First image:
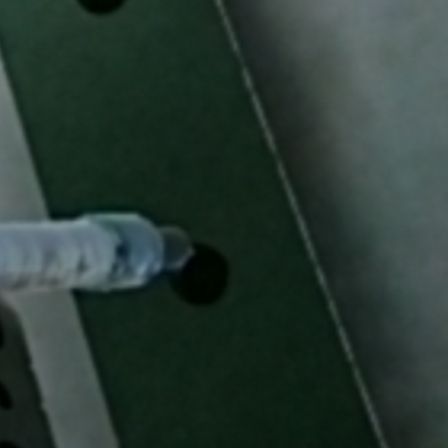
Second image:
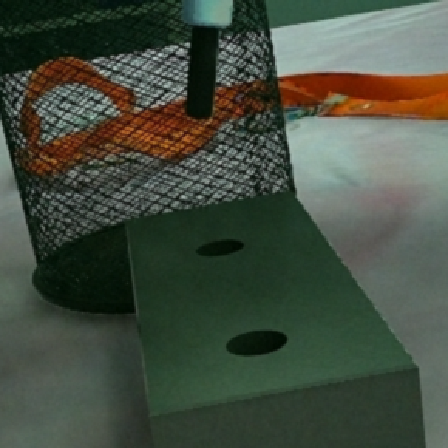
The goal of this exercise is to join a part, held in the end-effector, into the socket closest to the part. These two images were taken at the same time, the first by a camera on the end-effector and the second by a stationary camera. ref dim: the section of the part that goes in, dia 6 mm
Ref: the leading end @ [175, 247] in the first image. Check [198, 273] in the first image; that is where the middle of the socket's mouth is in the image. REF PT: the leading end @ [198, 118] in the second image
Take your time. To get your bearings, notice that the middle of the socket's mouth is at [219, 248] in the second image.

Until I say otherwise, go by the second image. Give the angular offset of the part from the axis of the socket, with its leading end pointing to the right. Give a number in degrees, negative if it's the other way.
-13
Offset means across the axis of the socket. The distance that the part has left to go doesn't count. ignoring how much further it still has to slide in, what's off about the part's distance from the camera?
it's too close
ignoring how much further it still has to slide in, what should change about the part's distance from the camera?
make it farther
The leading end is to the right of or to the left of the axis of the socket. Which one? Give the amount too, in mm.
left, 0.2 mm
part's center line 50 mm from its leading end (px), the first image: [53, 255]
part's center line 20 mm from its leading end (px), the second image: [206, 20]
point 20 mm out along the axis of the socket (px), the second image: [206, 160]
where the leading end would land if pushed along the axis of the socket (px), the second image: [219, 251]
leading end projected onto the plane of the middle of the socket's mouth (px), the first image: [195, 259]
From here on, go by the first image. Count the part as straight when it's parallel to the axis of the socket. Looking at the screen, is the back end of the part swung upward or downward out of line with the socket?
downward
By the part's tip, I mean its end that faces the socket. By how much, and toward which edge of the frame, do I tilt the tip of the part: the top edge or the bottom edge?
5° toward the bottom edge
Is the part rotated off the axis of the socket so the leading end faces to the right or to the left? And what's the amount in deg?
right, 13°
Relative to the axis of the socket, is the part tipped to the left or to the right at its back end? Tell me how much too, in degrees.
left, 13°
